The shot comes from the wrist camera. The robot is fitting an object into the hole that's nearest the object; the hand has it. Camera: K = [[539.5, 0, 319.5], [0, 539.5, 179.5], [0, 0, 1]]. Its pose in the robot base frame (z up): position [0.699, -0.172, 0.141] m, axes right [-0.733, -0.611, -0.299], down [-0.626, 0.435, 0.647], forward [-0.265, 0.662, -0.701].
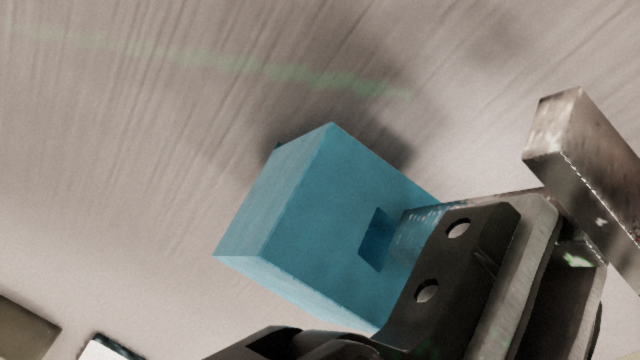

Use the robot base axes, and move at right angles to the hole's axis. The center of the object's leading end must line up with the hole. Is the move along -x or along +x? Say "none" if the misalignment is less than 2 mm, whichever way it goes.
+x
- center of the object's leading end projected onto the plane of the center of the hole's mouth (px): (393, 239)
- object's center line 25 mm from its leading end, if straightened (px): (464, 236)

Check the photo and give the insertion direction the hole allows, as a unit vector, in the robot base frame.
[0.00, 0.91, -0.42]

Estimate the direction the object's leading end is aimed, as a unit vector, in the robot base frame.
[0.05, 0.93, -0.36]
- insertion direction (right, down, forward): [-0.43, 0.12, 0.90]
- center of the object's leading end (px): (404, 239)

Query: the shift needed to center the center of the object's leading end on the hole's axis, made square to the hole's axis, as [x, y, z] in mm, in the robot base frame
[4.0, 1.3, 2.8]
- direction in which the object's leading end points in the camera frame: [-0.50, 0.14, 0.86]
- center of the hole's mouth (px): (378, 239)
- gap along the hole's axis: 5.1 mm

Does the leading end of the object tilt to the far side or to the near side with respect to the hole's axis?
near side

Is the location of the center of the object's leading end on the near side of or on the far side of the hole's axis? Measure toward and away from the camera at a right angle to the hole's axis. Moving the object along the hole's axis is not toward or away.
far side

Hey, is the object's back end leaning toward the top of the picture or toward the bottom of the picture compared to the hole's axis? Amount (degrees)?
1° up
